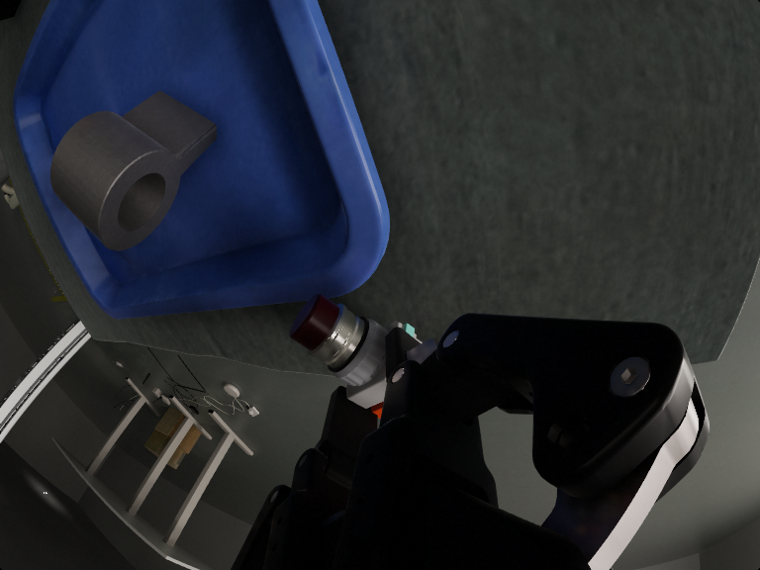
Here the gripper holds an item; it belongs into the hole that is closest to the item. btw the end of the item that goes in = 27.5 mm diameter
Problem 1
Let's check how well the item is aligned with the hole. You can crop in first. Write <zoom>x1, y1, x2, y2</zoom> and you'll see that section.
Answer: <zoom>0, 0, 460, 460</zoom>
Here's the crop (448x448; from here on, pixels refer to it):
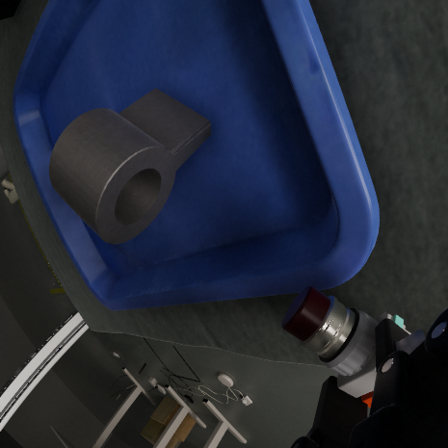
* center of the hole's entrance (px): (138, 197)
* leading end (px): (294, 305)
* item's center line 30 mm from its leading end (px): (352, 344)
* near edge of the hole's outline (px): (124, 185)
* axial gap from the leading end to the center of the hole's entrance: 88 mm
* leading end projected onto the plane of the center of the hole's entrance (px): (141, 192)
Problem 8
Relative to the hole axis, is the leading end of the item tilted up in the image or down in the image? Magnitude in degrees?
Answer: 0°
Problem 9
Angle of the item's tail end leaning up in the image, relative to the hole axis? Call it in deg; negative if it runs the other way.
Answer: 0
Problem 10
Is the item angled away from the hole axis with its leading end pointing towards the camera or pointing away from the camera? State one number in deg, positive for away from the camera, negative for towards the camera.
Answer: -11
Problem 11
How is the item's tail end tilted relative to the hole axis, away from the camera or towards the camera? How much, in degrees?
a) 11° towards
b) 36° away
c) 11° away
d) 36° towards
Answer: c
